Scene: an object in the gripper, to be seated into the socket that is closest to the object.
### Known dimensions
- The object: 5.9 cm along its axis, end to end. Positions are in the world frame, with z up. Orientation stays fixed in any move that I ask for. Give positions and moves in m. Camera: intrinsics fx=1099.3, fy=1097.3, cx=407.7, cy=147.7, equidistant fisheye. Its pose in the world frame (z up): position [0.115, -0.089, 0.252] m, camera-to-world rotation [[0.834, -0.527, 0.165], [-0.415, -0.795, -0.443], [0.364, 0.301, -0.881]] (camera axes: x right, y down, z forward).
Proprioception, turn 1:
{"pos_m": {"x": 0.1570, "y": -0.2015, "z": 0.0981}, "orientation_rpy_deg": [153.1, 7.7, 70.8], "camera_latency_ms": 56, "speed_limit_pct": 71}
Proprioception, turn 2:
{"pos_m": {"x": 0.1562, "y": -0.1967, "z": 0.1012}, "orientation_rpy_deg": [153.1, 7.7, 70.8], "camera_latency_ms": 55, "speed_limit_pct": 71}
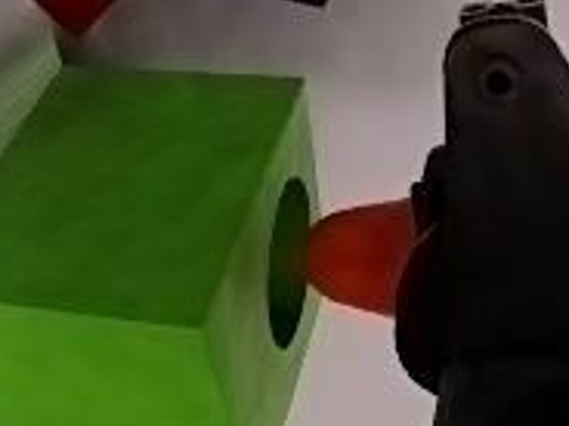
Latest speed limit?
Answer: 71%
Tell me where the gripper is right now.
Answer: {"x": 0.1562, "y": -0.1967, "z": 0.1012}
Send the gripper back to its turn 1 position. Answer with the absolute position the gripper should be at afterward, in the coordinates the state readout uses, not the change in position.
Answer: {"x": 0.1570, "y": -0.2015, "z": 0.0981}
